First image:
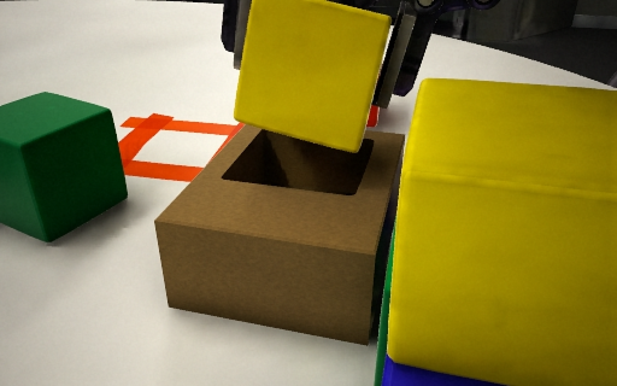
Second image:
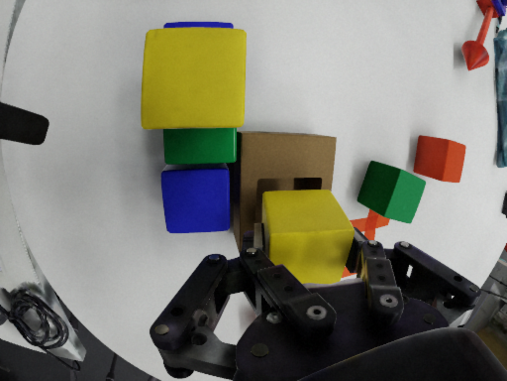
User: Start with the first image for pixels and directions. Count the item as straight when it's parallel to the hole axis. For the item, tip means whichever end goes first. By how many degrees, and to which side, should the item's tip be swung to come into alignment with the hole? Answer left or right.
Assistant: 13.1 degrees, right

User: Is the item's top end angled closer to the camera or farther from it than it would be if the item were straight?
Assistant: It's angled farther from the camera.
